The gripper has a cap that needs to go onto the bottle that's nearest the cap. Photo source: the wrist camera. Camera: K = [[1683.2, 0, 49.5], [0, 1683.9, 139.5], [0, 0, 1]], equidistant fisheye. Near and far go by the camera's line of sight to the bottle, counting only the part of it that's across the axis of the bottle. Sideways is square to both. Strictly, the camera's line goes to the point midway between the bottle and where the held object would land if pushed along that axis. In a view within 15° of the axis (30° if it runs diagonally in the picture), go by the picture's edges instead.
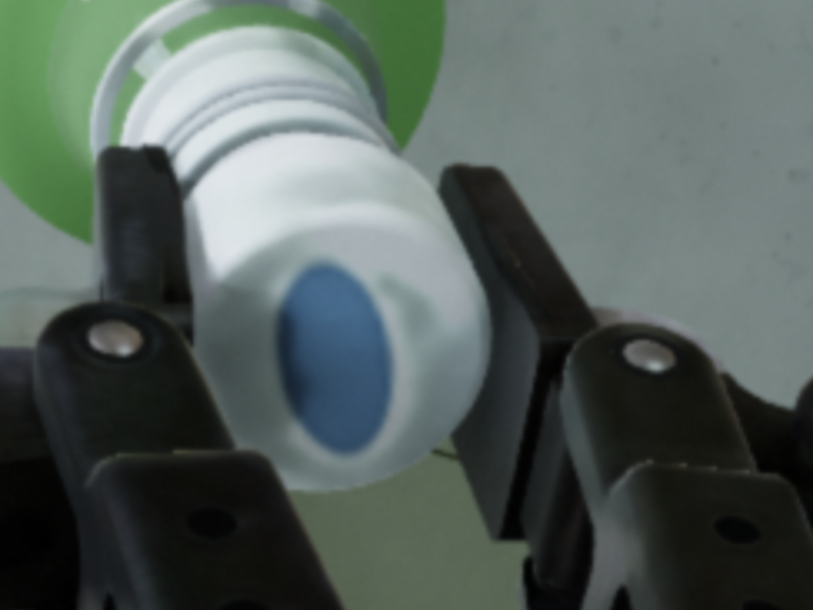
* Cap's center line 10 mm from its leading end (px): [323, 324]
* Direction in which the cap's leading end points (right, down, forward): [-0.01, -0.39, 0.92]
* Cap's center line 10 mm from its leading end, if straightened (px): [332, 329]

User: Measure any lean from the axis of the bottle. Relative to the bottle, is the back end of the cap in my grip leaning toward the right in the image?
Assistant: No
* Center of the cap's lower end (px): [308, 275]
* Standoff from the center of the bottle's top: 4 mm
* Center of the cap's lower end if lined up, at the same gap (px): [295, 251]
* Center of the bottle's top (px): [287, 233]

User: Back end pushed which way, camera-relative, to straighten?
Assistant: Away from the camera.

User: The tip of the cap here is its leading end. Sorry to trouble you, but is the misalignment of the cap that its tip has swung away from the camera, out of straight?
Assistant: Yes
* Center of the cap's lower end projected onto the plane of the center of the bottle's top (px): [299, 256]

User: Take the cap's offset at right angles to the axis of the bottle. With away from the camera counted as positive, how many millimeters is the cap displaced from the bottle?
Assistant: 3 mm

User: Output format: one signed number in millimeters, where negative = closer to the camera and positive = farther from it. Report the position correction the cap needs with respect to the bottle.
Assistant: -3
